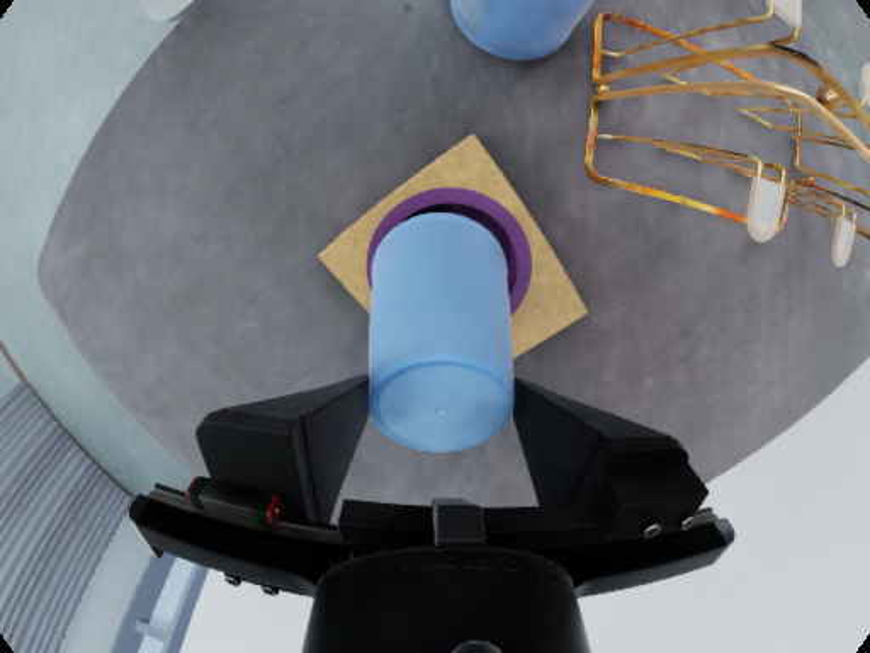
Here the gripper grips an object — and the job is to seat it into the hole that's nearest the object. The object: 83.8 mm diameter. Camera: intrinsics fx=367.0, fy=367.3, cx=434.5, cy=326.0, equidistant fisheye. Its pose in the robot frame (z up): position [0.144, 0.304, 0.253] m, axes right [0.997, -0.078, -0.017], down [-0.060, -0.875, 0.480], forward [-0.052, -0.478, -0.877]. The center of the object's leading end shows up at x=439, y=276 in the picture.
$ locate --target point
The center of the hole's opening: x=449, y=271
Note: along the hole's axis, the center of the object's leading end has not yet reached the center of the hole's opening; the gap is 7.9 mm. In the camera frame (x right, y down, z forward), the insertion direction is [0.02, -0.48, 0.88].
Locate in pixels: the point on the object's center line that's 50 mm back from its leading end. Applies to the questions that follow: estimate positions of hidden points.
x=440, y=324
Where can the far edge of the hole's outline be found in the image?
x=450, y=331
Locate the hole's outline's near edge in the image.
x=448, y=203
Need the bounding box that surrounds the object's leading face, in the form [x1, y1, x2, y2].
[371, 212, 506, 330]
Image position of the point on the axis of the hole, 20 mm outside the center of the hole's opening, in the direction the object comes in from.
x=450, y=282
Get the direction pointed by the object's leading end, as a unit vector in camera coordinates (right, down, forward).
[0.01, -0.59, 0.80]
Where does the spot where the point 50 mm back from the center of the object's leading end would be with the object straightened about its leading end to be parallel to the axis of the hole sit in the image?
x=439, y=312
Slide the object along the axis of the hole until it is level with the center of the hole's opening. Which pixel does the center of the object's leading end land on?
x=439, y=272
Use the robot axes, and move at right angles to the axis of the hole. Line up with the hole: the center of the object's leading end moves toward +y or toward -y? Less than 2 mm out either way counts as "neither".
neither
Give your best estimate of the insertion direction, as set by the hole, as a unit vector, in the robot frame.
[0.00, 0.00, -1.00]
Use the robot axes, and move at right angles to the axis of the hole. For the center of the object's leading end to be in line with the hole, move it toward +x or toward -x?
+x
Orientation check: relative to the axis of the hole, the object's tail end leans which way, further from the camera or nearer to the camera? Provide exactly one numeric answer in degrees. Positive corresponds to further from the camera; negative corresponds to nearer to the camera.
7.8
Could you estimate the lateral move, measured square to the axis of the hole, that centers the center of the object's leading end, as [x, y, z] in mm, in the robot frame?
[6.3, 0.2, 0.0]
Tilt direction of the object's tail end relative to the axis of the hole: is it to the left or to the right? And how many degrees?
right, 0.4 degrees
